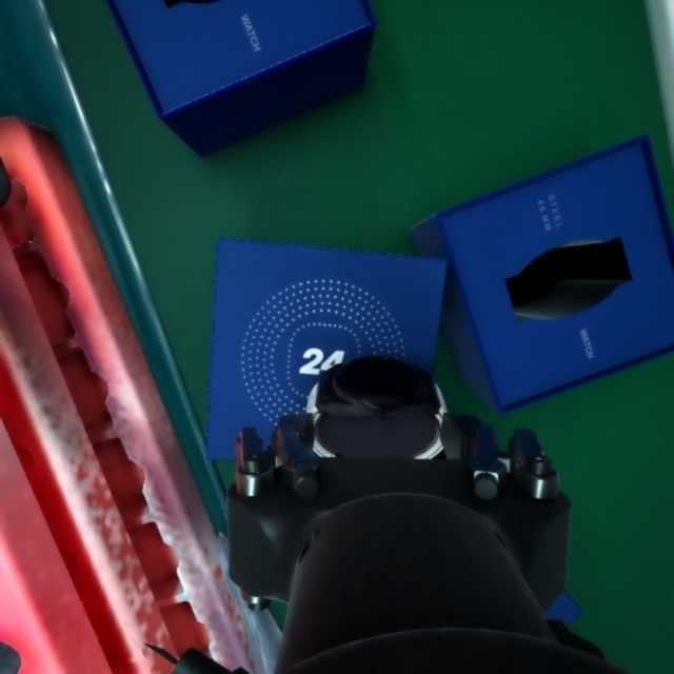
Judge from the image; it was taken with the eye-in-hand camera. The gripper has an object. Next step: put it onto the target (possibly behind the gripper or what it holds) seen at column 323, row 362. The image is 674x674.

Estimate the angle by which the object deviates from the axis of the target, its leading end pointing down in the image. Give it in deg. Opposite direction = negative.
-20
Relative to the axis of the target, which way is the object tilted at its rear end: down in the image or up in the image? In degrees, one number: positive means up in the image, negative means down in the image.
-20
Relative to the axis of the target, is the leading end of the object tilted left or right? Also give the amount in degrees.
4 degrees right
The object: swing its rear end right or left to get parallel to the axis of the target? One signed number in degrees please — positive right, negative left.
4
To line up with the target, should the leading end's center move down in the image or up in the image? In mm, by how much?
3 mm down
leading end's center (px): (375, 360)
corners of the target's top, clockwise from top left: (216, 236), (448, 259), (421, 476), (204, 460)
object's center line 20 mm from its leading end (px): (376, 381)
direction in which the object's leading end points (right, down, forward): [0.03, -0.48, 0.88]
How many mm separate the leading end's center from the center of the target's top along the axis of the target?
Can't tell exactly from nearly end-on: about 4 to 29 mm. A side view would help.
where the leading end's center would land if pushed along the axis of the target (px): (373, 356)
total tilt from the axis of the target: 21 degrees
